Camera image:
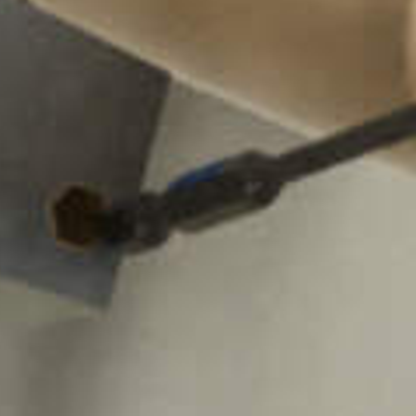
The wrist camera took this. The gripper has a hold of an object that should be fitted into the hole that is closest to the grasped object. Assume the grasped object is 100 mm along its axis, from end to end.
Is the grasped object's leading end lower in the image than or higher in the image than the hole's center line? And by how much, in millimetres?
2.6 mm lower
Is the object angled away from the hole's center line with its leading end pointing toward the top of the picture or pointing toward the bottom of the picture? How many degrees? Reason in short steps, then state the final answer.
Leading end at (120, 230)
30 mm back along its center line: (287, 167)
If it were straight, that would be at (299, 195)
The difference has a component of 29.3 px toward the top of the picture
At about 8.71 px/mm, that's 29.3 / 8.71 = 3.4 mm
Its rear end leans asin(3.4 / 30) = 7° that way, so its leading end points toward the bottom of the picture
=> 7° down
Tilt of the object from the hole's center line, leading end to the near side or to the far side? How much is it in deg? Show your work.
Leading end at (120, 230)
30 mm back along its center line: (287, 167)
If it were straight, that would be at (299, 195)
The difference has a component of 5.4 px to the near side
At about 6.54 px/mm, that's 5.4 / 6.54 = 0.8 mm
Its rear end leans asin(0.8 / 30) = 2° that way, so its leading end points to the far side
=> 2° to the far side
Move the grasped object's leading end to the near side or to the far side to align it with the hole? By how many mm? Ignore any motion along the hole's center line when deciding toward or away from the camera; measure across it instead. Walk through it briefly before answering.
Leading end at (120, 230), hole at (80, 216)
Gap along the axis ≈ 1.6 mm
Pushed straight in, it lands at (111, 232)
Its miss has a component of 28.9 px to the far side
Scale that way ≈ 7.15 px/mm
Offset = 28.9 / 7.15 = 4.0 mm
=> 4.0 mm to the near side
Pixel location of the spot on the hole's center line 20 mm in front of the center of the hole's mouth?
(196, 192)
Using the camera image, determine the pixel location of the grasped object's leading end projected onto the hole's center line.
(89, 214)
